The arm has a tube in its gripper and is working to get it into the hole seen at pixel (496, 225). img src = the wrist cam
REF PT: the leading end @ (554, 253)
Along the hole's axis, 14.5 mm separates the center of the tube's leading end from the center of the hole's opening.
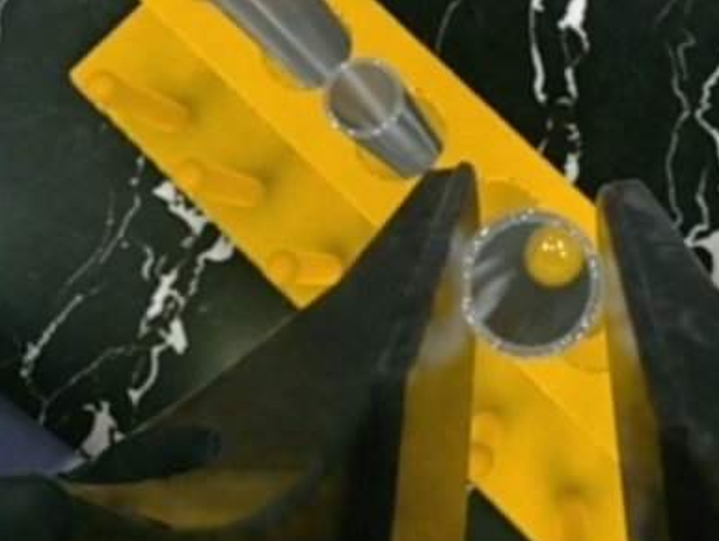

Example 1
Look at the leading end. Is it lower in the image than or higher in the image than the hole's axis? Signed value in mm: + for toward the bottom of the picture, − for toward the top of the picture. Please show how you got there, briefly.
Leading end at (554, 253), hole at (496, 225)
Gap along the axis ≈ 14.5 mm
Pushed straight in, it lands at (553, 255)
Its miss has a component of 29.4 px toward the bottom of the picture
Scale that way ≈ 4.37 px/mm
Offset = 29.4 / 4.37 = 6.7 mm
Answer: 6.7

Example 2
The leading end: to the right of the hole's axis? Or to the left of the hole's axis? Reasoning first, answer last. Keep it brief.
Leading end at (554, 253), hole at (496, 225)
Gap along the axis ≈ 14.5 mm
Pushed straight in, it lands at (553, 255)
Its miss has a component of 57.8 px to the right
Scale that way ≈ 4.24 px/mm
Offset = 57.8 / 4.24 = 13.6 mm
Answer: right

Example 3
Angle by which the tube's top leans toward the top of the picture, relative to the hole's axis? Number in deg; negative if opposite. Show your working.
Leading end at (554, 253)
50 mm back along its center line: (550, 259)
If it were straight, that would be at (558, 248)
The difference has a component of 10.8 px toward the bottom of the picture
At about 5.62 px/mm, that's 10.8 / 5.62 = 1.9 mm
Its top leans asin(1.9 / 50) = 2° that way, so its leading end points toward the top of the picture
Answer: -2

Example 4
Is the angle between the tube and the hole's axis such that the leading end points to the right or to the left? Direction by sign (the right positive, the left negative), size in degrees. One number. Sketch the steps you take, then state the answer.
Leading end at (554, 253)
50 mm back along its center line: (550, 259)
If it were straight, that would be at (558, 248)
The difference has a component of 8.7 px to the left
At about 5.43 px/mm, that's 8.7 / 5.43 = 1.6 mm
Its top leans asin(1.6 / 50) = 2° that way, so its leading end points to the right
Answer: 2

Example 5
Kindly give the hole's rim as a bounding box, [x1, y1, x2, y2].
[449, 178, 543, 274]

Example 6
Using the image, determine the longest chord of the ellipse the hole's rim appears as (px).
96

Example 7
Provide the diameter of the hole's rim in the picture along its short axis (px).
92

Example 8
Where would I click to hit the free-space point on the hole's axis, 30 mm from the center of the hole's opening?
(492, 219)
